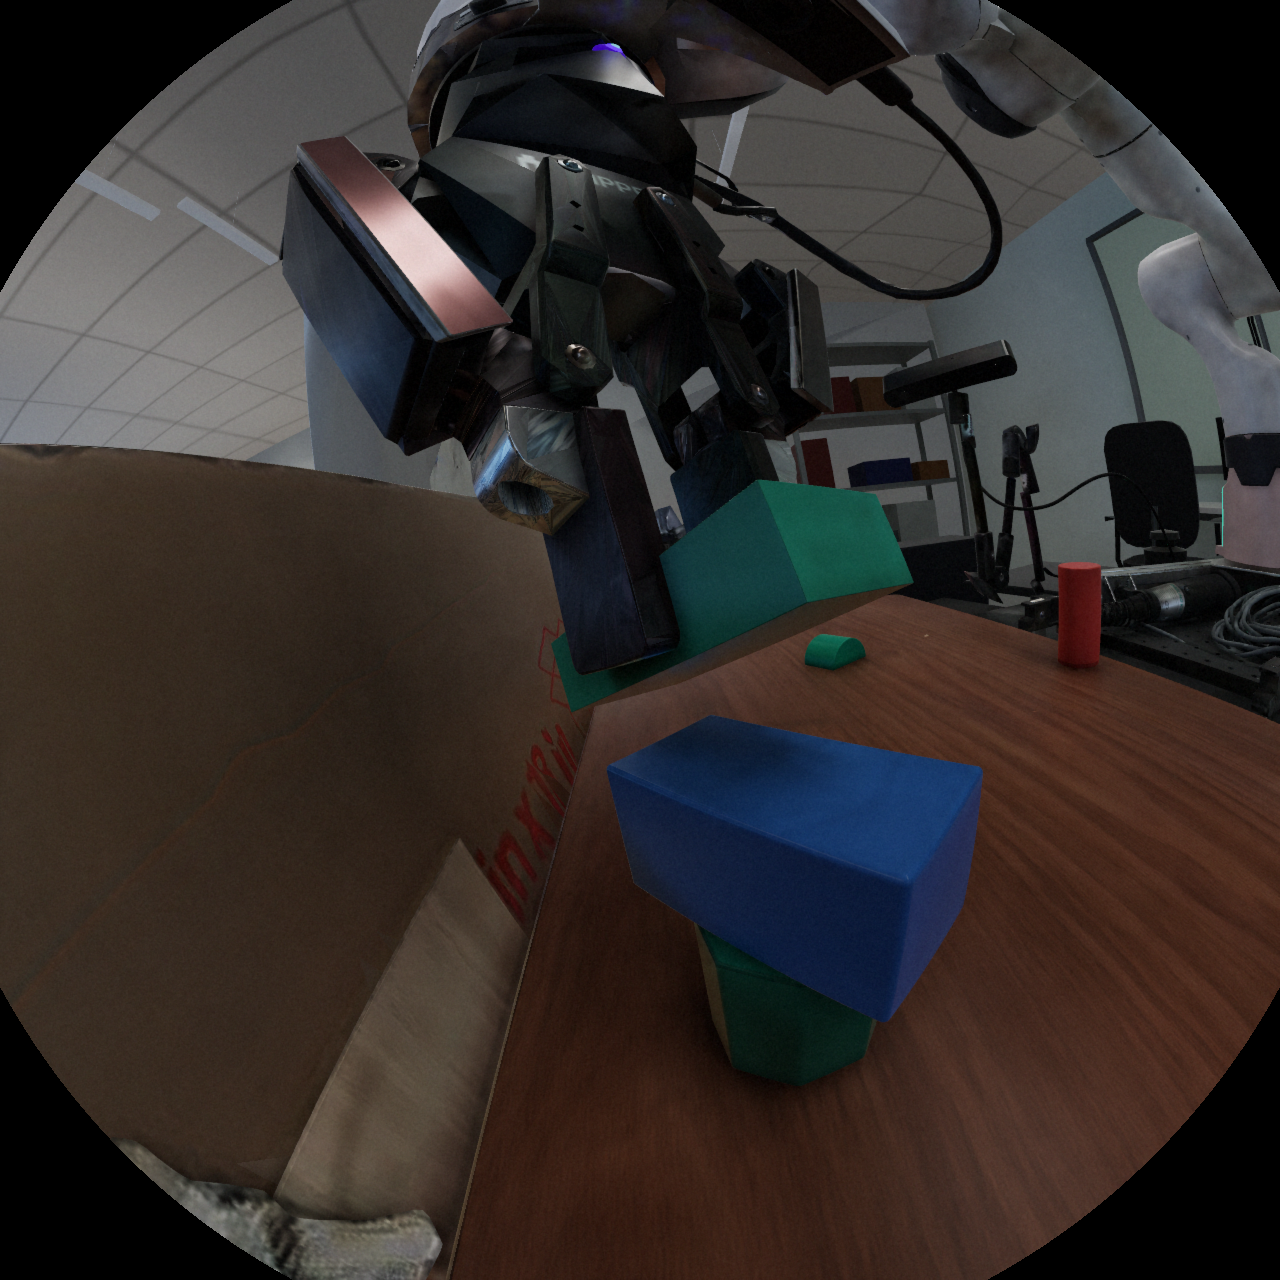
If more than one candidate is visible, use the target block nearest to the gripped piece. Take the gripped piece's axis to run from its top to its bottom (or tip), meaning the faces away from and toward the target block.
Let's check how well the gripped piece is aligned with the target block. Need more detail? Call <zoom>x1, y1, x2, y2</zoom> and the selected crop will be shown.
<zoom>450, 360, 1090, 1000</zoom>
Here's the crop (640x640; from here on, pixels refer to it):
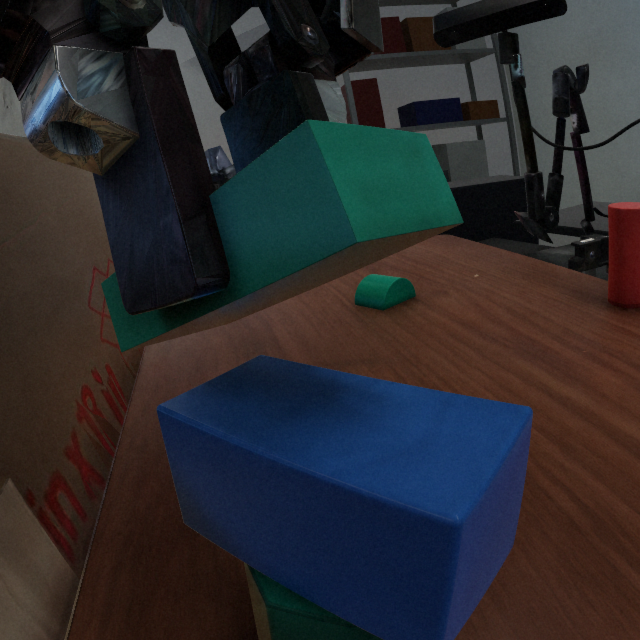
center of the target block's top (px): [329, 411]
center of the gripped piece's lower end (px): [269, 298]
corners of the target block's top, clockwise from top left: [151, 404], [261, 350], [537, 404], [460, 525]
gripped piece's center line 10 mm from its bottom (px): [250, 241]
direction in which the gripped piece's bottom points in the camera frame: [0.30, 0.94, -0.16]
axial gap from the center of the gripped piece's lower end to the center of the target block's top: 17.9 mm
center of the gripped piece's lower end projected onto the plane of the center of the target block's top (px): [283, 396]

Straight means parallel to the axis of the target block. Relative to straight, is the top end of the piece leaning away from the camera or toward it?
It leans 19 degrees away from the camera.

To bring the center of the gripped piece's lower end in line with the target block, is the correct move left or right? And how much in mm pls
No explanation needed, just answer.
7.4 mm right

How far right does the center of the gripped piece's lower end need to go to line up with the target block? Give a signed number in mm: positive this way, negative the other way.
+7.4

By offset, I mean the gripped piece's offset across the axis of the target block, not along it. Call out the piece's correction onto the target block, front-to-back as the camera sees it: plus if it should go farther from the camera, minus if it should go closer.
-7.5 mm

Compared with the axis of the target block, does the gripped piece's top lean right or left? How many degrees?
11° left
